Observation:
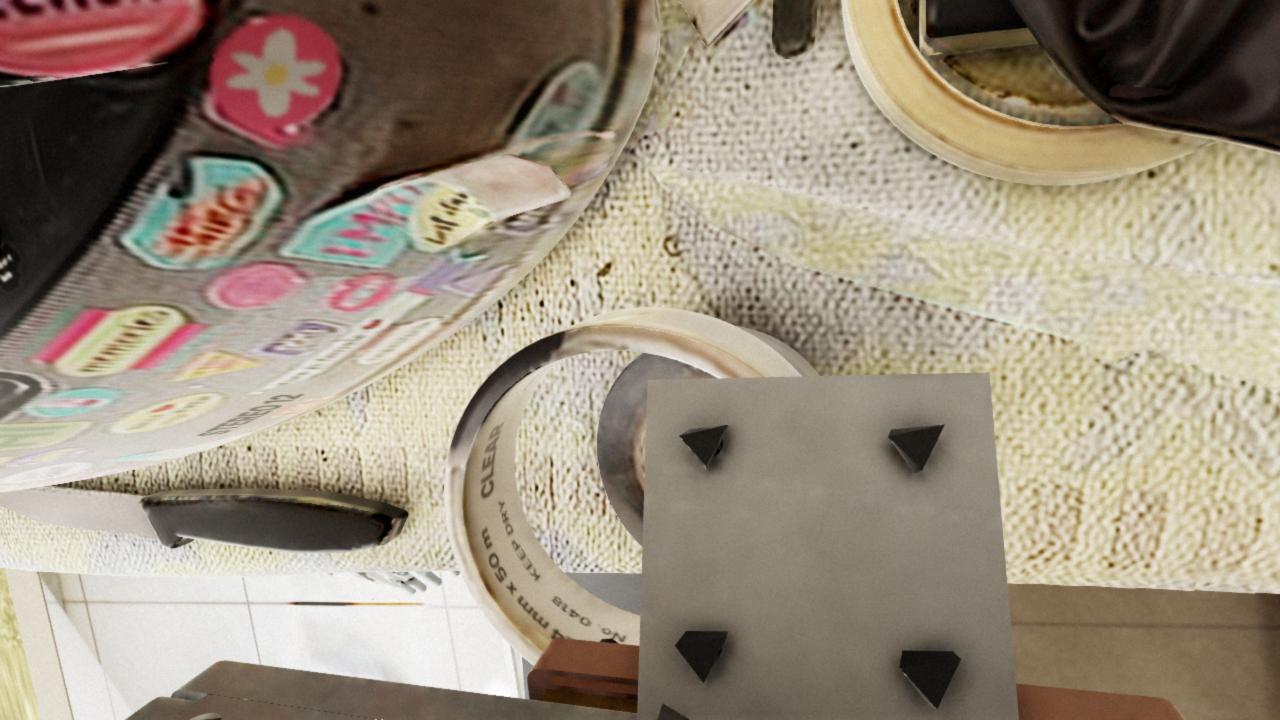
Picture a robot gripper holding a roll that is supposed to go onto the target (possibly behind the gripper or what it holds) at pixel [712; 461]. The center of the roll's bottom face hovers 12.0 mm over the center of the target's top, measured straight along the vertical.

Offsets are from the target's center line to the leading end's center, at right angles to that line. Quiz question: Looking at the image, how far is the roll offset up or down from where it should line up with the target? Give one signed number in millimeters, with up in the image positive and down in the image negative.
-2.2 mm
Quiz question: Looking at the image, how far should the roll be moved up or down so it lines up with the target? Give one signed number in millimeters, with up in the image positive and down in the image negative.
+2.2 mm
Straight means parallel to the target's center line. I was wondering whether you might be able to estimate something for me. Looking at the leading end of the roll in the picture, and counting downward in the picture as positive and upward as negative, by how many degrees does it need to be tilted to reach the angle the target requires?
+3°
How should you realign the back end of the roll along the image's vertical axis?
Tilt it up
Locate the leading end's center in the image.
[656, 477]
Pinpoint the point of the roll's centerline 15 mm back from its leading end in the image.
[641, 499]
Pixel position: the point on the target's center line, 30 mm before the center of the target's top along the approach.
[689, 497]
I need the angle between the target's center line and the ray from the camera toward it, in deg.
19
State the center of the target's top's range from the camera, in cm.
18.3 cm
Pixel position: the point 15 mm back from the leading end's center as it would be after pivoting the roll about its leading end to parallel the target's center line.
[640, 496]
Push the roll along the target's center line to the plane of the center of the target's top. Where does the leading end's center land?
[667, 464]
